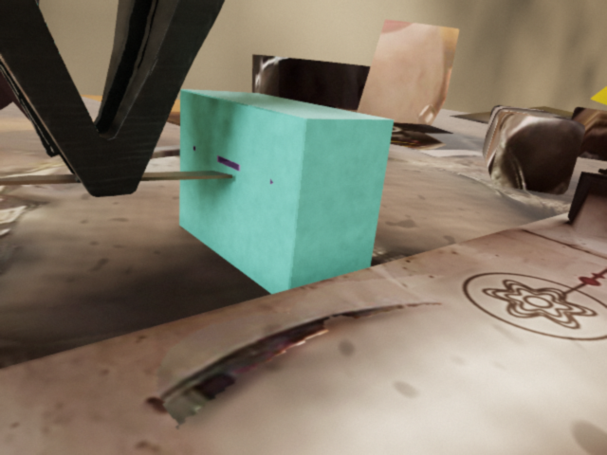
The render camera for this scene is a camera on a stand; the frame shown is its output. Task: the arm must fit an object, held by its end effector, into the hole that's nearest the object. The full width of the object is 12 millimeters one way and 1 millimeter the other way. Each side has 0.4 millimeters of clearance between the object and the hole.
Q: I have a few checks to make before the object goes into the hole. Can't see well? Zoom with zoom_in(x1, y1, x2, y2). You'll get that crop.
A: zoom_in(90, 70, 260, 240)
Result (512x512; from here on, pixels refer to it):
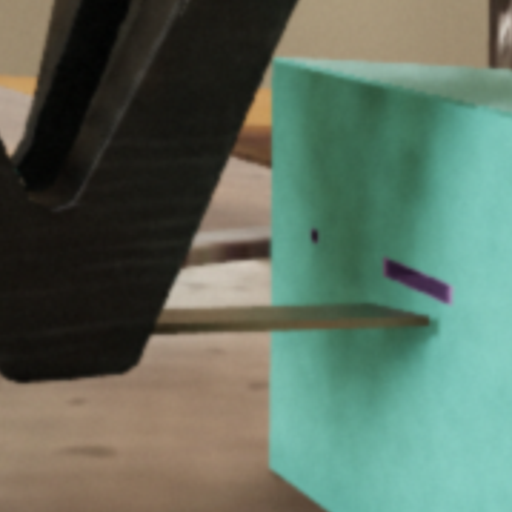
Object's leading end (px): (399, 314)
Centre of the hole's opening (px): (416, 280)
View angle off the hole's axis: 61°
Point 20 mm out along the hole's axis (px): (232, 291)
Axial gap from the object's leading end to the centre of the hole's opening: 0.16 cm
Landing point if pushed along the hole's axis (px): (413, 313)
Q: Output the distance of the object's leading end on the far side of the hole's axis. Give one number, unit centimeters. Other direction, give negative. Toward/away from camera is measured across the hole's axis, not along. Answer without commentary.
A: 0.14
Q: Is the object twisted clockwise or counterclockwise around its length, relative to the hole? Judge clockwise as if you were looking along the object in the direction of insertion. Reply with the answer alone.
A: Counterclockwise
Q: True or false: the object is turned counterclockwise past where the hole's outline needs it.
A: True
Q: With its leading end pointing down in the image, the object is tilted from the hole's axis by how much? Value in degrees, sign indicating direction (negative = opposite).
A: 2
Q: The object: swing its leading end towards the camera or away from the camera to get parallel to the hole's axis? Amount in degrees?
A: 1° towards
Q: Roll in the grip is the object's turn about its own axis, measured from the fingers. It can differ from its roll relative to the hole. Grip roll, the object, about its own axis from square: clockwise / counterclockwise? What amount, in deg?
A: 9° counterclockwise
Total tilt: 3°
